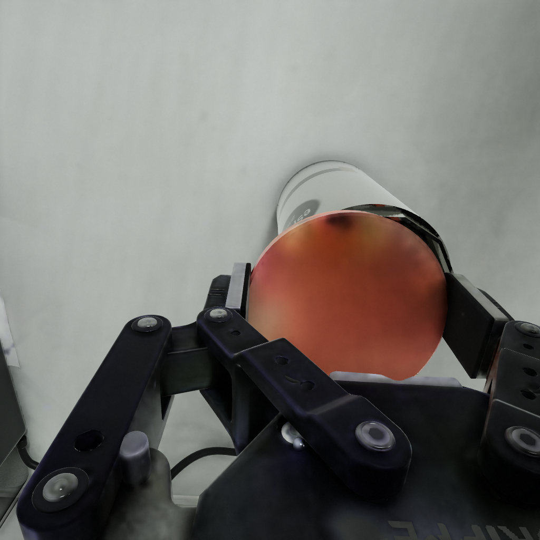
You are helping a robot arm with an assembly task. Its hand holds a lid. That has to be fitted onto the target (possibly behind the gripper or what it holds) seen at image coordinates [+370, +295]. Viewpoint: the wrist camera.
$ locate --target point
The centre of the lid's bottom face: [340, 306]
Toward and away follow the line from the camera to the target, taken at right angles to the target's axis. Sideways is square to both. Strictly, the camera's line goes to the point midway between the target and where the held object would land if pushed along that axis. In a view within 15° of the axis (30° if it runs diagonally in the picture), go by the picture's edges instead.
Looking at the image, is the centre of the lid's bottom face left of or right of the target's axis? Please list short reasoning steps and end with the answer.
Leading end at [340, 306], target at [370, 295]
Gap along the axis ≈ 8.0 mm
Pushed straight on, it lands at [337, 297]
Its miss has a component of 30.3 px left
Scale that way ≈ 2.47 px/mm
Offset = 30.3 / 2.47 = 12.3 mm
Final answer: left

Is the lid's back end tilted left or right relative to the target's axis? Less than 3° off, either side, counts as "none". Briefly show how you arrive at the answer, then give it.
Leading end at [340, 306]
10 mm back along its center line: [346, 316]
If it were straight, that would be at [345, 319]
The difference has a component of 2.0 px right
At about 2.72 px/mm, that's 2.0 / 2.72 = 0.7 mm
Its back end leans asin(0.7 / 10) = 4° that way, so its leading end points left
Final answer: right

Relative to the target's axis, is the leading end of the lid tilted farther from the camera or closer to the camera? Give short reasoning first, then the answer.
Leading end at [340, 306]
10 mm back along its center line: [346, 316]
If it were straight, that would be at [345, 319]
The difference has a component of 2.3 px closer to the camera
At about 2.35 px/mm, that's 2.3 / 2.35 = 1.0 mm
Its back end leans asin(1.0 / 10) = 6° that way, so its leading end points farther from the camera
Final answer: farther
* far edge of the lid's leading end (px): [375, 383]
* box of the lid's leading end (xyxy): [244, 210, 436, 390]
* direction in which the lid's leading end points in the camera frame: [-0.02, -0.28, 0.96]
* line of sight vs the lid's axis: 24°
